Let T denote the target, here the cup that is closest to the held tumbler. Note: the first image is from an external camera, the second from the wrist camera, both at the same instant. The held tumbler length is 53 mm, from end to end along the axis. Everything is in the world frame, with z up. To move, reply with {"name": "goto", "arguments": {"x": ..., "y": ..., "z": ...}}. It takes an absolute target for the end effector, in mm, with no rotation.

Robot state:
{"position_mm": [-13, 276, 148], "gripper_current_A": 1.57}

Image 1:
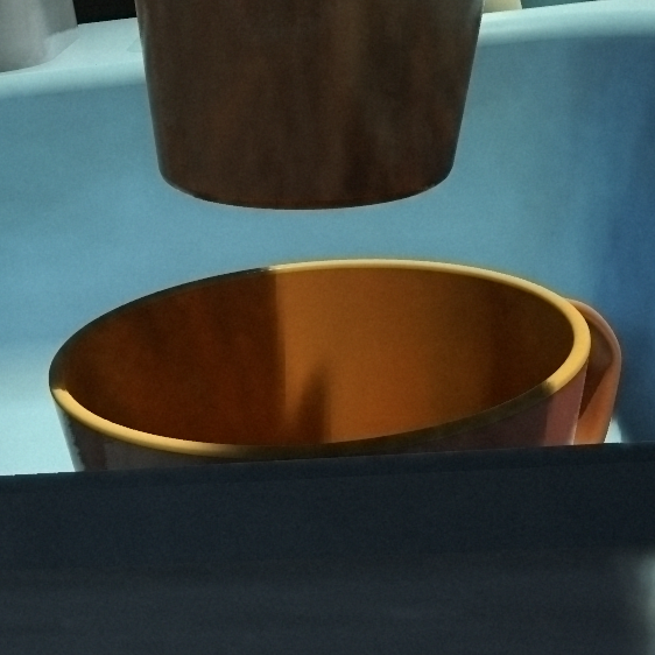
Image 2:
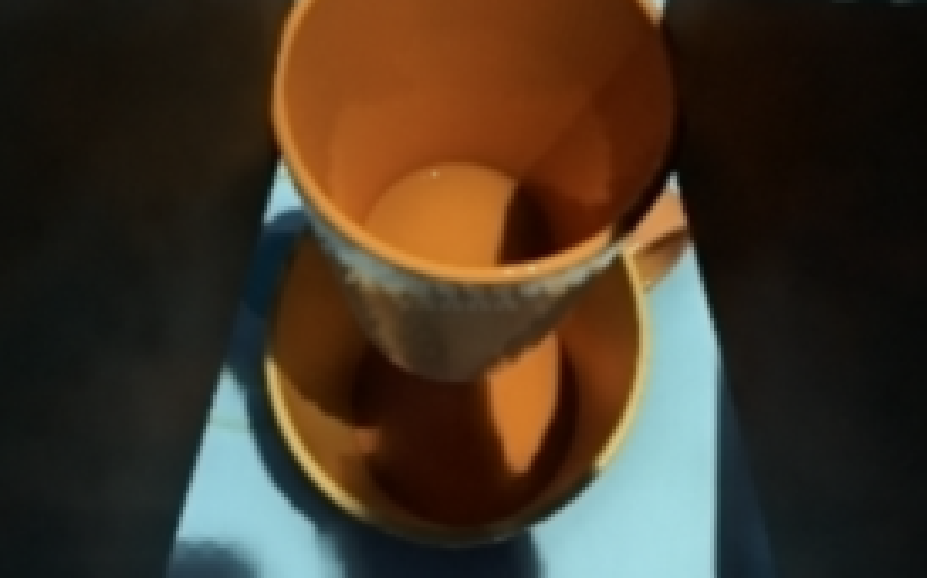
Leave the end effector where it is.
{"name": "goto", "arguments": {"x": -13, "y": 276, "z": 148}}
